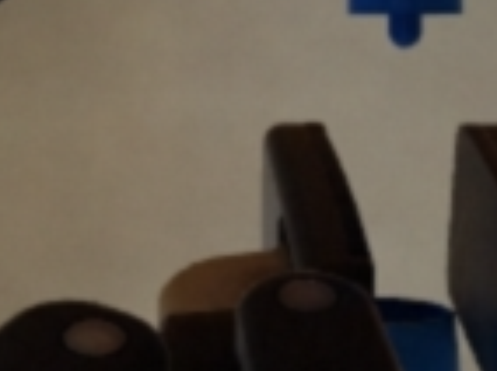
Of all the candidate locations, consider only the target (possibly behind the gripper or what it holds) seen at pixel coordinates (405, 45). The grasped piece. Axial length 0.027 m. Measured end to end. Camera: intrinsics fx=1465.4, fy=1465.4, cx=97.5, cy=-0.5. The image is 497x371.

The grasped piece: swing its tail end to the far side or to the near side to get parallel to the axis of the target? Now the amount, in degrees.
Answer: 0 degrees
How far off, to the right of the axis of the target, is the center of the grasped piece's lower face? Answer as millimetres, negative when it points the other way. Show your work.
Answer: Leading end at (389, 309), target at (405, 45)
Gap along the axis ≈ 29.6 mm
Pushed straight on, it lands at (387, 45)
Its miss has a component of 18.2 px left
Scale that way ≈ 9.22 px/mm
Offset = 18.2 / 9.22 = 2.0 mm
=> -2.0
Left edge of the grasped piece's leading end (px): (323, 307)
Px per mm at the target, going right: 9.4
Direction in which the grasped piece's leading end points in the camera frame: [-0.01, -1.00, 0.00]
